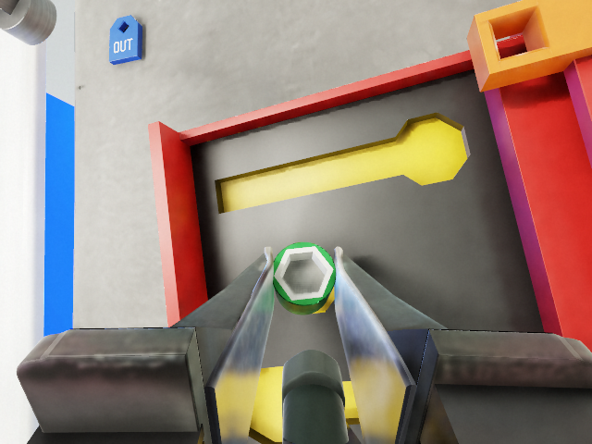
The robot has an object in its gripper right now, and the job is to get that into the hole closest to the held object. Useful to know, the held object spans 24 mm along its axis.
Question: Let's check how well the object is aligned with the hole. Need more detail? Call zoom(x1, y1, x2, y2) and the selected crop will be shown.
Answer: zoom(250, 210, 370, 330)
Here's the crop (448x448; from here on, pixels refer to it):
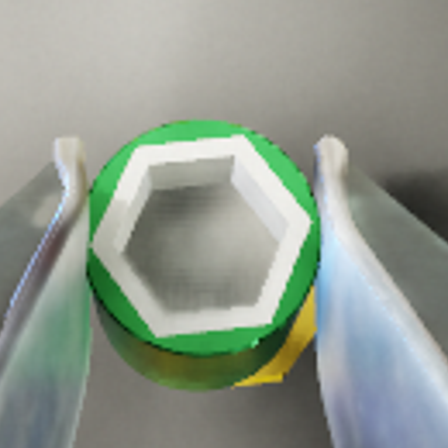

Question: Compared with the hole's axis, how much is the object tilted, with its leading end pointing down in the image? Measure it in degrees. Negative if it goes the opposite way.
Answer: 15.8

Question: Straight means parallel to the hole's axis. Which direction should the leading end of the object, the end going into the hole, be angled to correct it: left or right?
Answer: right

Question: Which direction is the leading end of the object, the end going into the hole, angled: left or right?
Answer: left
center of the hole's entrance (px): [220, 277]
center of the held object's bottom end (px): [197, 286]
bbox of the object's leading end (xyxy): [95, 188, 299, 391]
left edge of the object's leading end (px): [95, 279]
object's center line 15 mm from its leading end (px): [199, 255]
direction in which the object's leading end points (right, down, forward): [0.00, 0.37, 0.93]

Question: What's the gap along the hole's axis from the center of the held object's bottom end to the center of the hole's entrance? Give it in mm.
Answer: Unclear when looking along the axis: probably 2 to 18 mm. A look from the side would settle it.
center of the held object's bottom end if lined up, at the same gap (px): [202, 282]
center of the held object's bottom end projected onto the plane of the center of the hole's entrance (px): [214, 281]
